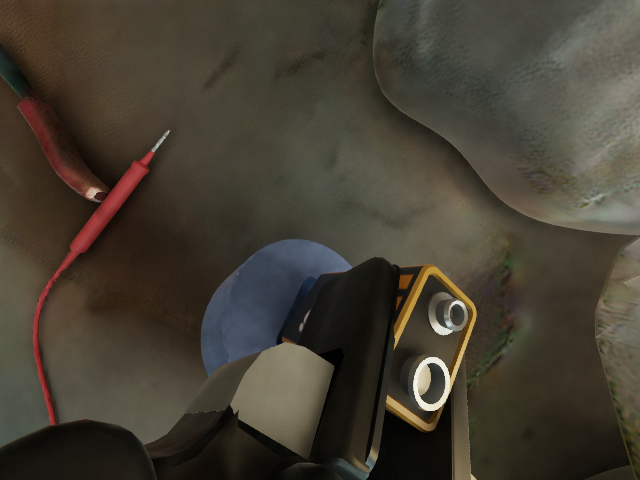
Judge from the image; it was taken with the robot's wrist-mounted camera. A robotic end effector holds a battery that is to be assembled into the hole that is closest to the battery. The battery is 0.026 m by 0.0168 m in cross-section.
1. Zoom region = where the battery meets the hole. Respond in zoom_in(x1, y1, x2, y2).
zoom_in(150, 160, 470, 480)
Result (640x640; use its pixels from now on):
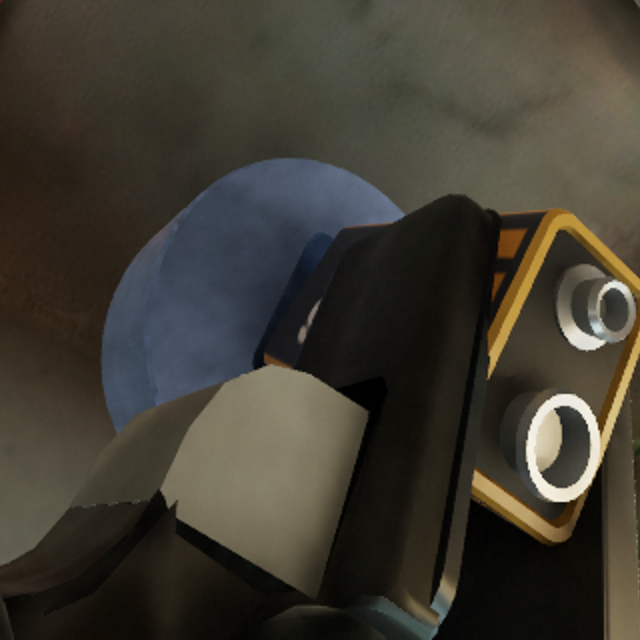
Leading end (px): (341, 315)
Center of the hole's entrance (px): (327, 321)
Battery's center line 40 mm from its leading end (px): (523, 358)
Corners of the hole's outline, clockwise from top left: (315, 225), (391, 281), (341, 430), (245, 372)
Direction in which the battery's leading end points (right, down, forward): [-0.44, 0.14, 0.89]
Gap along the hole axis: 5.2 mm
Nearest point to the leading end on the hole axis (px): (344, 316)
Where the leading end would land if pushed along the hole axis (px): (324, 320)
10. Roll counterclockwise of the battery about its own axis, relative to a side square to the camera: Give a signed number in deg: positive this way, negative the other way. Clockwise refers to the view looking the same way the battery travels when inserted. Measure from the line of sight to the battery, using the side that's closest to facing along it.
-21
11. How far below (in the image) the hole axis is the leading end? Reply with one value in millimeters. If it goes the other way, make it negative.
-0.2
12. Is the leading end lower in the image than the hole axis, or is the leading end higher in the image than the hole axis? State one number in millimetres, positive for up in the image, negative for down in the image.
0.2
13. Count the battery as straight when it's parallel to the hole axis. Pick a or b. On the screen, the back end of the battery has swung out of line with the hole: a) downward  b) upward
a
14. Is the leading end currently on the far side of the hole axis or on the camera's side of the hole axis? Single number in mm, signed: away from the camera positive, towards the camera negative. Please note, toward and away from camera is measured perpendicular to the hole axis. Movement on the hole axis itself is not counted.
-0.5
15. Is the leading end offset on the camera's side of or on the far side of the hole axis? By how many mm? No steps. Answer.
Camera's side, 0.5 mm
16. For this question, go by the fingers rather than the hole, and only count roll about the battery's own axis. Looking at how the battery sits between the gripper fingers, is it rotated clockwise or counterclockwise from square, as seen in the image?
Counterclockwise
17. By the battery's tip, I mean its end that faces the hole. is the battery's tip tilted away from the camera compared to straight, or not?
yes
